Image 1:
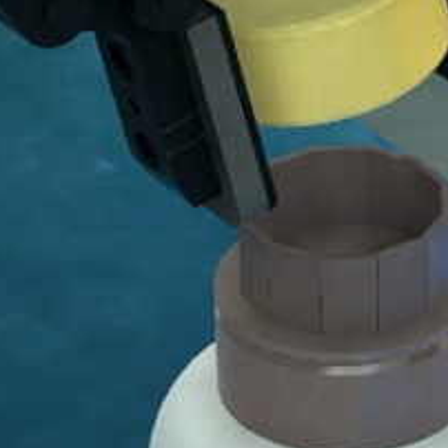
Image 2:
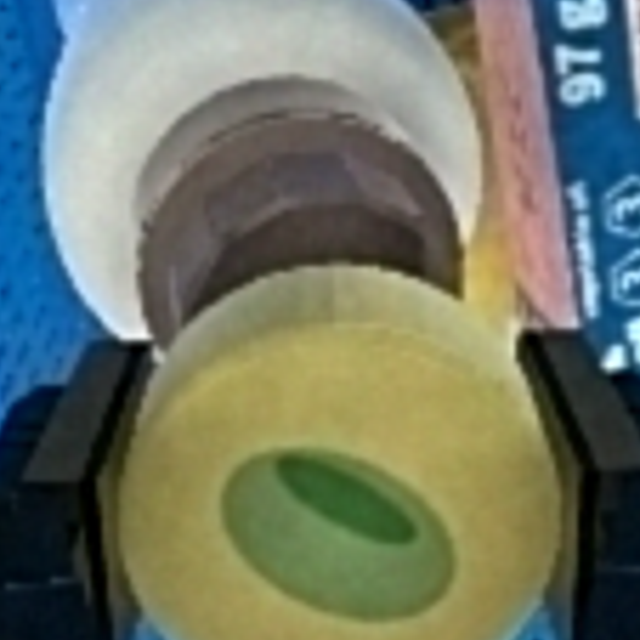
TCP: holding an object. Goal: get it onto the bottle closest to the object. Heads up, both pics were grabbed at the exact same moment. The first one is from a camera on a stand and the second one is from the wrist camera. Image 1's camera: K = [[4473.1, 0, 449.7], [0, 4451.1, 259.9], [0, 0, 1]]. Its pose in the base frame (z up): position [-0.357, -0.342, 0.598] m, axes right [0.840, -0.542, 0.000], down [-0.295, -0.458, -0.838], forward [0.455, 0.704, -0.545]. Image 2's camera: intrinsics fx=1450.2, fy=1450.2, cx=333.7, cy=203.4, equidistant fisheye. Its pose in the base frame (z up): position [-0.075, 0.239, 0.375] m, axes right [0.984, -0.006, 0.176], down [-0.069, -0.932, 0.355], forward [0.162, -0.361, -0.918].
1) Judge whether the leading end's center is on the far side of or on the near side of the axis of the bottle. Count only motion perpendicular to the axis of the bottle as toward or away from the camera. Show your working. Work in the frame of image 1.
Image 1: leading end at [324, 58], bottle at [344, 200]
Image 2: leading end at [337, 450], bottle at [324, 327]
Let g be the gap along the axis, d the offset away from image 1's camera, and s the offset to the right in image 1
s ≈ -2.7 mm
In image 1 it looks 22.0 mm out along the axis: 0.85 g + 0.53 d = 22.0
In image 2 it looks 11.9 mm out along the axis: 0.46 g - 0.57 d + 0.68 s = 11.9
Solving: g = 27.2 mm, d = -2.1 mm
Answer: near side

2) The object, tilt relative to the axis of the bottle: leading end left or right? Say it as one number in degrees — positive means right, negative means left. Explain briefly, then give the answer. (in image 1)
Leading end at [324, 58]
10 mm back along its center line: [311, 3]
If it were straight, that would be at [323, 1]
The difference has a component of 12.5 px left
At about 6.59 px/mm, that's 12.5 / 6.59 = 1.9 mm
Its rear end leans asin(1.9 / 10) = 11° that way, so its leading end points right
Answer: 11

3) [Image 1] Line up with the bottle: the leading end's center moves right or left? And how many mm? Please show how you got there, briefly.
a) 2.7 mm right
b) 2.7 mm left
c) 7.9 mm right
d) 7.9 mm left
Leading end at [324, 58], bottle at [344, 200]
Gap along the axis ≈ 27.3 mm
Pushed straight on, it lands at [327, 207]
Its miss has a component of 17.5 px left
Scale that way ≈ 6.39 px/mm
Offset = 17.5 / 6.39 = 2.7 mm
Answer: a

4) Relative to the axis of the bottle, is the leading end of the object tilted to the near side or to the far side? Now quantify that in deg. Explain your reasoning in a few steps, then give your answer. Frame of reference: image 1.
If it were straight, the object would be seen about 60° from end-on
It's seen about 60° from end-on
Its rear end leans 60 - 60 = 0°
Answer: 0 degrees

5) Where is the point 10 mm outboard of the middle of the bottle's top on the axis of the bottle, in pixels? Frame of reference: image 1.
[344, 146]

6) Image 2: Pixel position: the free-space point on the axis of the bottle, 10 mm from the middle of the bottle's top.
[339, 366]

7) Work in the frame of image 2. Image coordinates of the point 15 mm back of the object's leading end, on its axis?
[339, 521]

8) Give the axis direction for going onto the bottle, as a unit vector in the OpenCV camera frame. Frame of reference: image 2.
[-0.18, -0.35, 0.92]

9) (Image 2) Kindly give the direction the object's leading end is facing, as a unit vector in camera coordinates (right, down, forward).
[-0.01, -0.28, 0.96]

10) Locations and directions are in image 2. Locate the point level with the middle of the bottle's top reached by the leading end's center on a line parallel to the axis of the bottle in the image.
[296, 332]
